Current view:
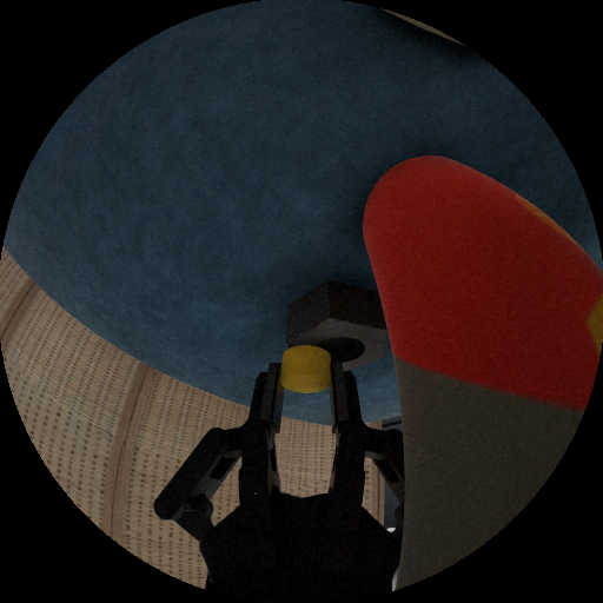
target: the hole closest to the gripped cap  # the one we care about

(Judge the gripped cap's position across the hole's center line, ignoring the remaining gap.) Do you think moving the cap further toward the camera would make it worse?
No
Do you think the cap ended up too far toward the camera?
No
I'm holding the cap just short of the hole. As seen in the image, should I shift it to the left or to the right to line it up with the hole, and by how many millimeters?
To the right, 20 mm
